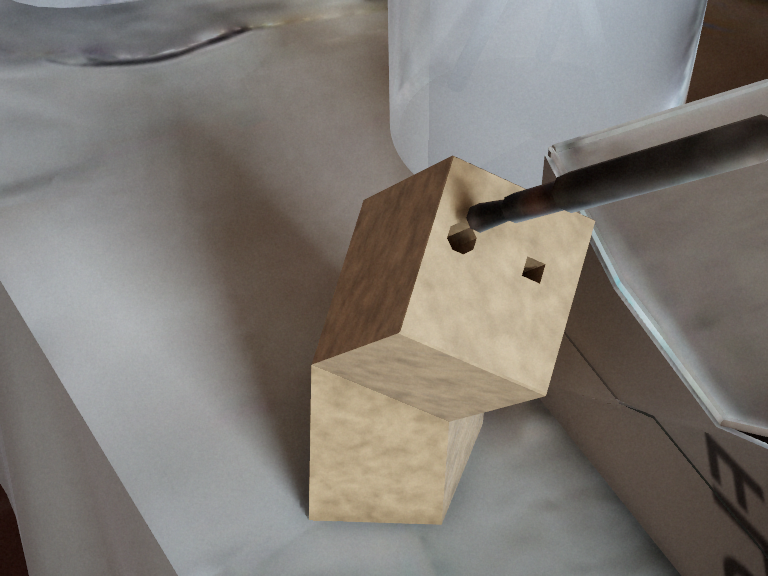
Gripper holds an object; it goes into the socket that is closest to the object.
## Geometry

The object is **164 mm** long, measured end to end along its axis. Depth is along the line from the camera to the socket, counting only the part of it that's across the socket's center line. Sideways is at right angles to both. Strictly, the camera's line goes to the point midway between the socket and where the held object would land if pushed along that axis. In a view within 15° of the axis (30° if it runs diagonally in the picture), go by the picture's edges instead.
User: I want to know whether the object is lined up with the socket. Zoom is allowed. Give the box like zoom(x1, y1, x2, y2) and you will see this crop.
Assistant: zoom(430, 150, 560, 280)
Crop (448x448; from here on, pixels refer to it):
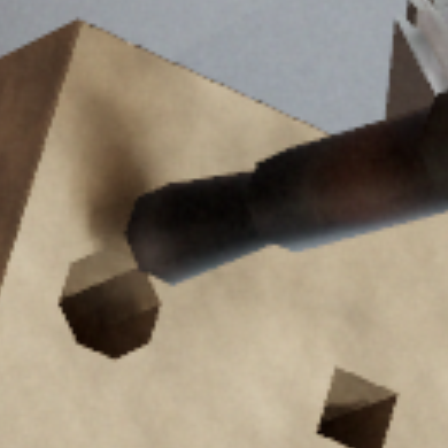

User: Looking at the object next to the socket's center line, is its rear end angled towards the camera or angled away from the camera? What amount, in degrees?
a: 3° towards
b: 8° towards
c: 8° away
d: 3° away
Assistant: a

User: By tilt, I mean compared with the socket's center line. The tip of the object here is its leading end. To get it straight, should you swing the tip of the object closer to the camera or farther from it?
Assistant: closer

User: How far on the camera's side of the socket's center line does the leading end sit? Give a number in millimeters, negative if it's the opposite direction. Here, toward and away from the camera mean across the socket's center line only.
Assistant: -2.8

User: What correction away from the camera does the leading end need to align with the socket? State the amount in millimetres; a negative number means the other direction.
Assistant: -2.8

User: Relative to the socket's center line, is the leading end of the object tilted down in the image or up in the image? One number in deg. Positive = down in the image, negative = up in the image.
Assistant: -3

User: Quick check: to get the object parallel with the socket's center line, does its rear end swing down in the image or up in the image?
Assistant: Up
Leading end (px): (164, 236)
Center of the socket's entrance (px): (110, 303)
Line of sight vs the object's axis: 26°
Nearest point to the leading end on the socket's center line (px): (147, 287)
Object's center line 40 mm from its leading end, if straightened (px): (443, 114)
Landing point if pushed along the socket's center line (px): (127, 252)
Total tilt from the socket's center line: 5°
